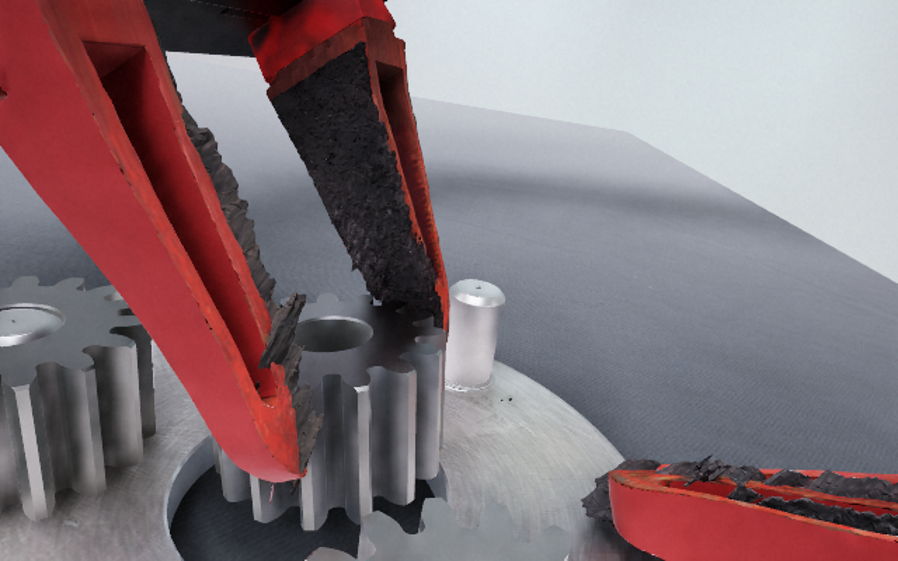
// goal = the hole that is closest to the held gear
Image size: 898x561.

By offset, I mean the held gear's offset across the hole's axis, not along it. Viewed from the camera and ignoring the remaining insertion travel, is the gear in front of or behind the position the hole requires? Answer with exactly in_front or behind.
behind

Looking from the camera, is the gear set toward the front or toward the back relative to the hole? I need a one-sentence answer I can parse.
It is set toward the back.

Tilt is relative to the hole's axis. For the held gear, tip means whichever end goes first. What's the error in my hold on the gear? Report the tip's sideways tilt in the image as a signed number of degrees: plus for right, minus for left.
6°

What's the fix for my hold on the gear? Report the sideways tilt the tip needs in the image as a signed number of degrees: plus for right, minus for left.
-6°

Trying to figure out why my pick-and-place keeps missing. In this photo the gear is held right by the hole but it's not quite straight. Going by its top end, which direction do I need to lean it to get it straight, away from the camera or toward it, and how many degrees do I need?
Toward the camera, 4°

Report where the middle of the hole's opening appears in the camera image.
(315, 483)

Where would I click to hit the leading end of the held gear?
(333, 451)

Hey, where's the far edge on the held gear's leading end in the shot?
(337, 395)

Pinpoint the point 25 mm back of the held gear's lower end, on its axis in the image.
(329, 334)

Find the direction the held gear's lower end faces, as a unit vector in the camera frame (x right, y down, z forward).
[-0.03, 0.95, 0.32]

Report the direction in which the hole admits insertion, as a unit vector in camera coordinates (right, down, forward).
[-0.15, 0.92, 0.37]

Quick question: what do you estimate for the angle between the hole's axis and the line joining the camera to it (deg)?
48 degrees

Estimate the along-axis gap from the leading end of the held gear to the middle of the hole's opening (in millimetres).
3.9 mm

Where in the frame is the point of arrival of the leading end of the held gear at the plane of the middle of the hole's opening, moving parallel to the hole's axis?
(332, 467)
